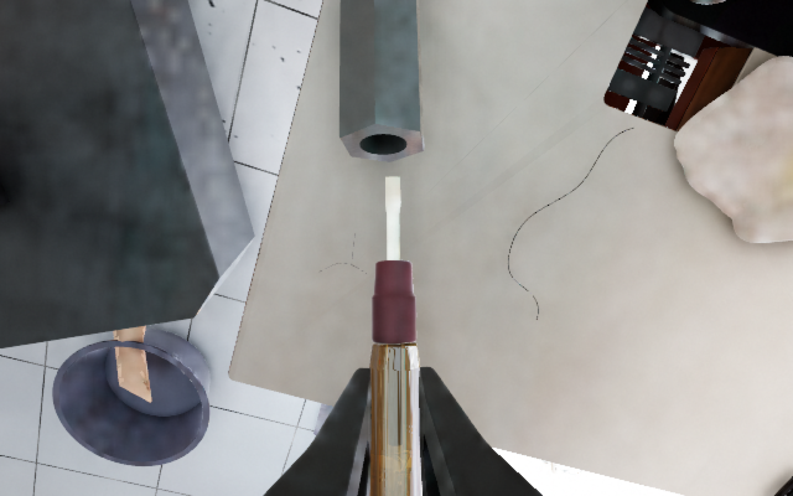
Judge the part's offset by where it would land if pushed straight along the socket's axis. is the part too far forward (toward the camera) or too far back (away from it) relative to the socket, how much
too far back, 3.1 mm
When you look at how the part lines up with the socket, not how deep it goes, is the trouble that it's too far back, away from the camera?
Yes
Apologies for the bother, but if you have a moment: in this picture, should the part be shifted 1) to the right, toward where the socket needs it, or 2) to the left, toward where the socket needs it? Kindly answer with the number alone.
2
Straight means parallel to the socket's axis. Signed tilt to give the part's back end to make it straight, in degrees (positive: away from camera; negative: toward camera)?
-5°
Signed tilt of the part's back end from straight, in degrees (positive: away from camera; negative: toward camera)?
+5°
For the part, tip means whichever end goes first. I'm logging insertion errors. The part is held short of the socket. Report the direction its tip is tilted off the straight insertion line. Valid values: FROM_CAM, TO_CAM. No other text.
TO_CAM
